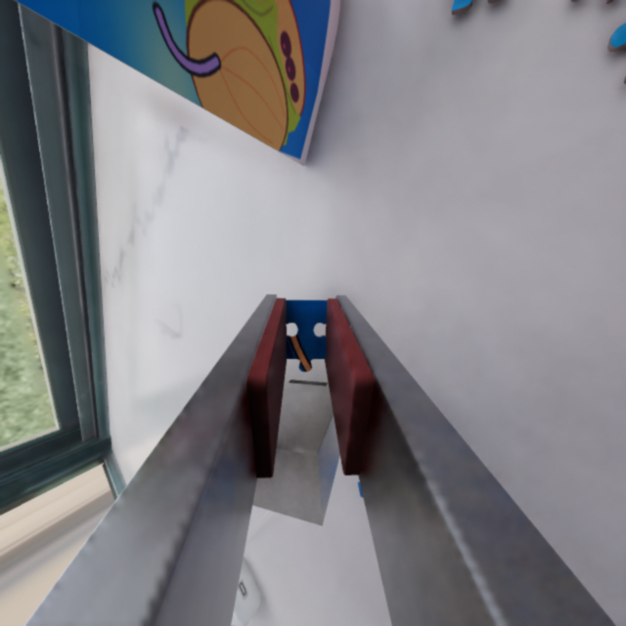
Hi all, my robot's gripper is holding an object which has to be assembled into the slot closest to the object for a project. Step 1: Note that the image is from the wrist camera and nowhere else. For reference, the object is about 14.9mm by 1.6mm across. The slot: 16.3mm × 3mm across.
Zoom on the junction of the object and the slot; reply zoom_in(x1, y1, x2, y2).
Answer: zoom_in(170, 260, 380, 470)
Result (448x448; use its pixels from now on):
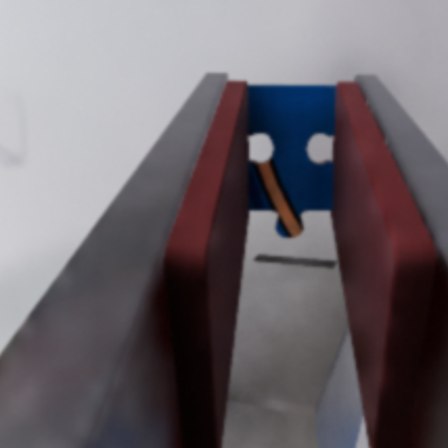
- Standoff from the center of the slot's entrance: 9.8 mm
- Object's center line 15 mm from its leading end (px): (290, 146)
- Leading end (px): (289, 236)
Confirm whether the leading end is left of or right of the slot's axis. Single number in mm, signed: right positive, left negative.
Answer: -0.6
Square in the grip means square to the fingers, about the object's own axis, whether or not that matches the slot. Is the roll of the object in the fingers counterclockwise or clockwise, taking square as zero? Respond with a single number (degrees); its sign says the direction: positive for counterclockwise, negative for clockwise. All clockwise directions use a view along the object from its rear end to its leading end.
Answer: 0
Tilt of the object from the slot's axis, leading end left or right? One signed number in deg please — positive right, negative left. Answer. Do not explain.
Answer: -4
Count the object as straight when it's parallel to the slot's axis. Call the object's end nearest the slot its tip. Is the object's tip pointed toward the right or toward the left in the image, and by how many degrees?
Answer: Toward the left, 4°
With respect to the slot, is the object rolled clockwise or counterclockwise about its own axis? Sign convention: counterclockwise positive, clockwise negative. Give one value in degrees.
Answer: 21
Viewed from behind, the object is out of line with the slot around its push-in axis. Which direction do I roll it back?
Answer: Clockwise
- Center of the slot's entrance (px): (294, 261)
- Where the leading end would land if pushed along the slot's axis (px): (293, 292)
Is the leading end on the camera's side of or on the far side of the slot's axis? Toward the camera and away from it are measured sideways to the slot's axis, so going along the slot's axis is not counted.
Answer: Camera's side
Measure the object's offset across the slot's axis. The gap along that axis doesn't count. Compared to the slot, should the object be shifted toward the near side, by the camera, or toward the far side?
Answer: Toward the far side, 11.4 mm.
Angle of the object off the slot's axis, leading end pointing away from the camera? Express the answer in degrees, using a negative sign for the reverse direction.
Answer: 0
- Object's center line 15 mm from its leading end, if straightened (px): (282, 146)
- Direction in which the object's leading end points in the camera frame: [-0.01, 0.99, 0.12]
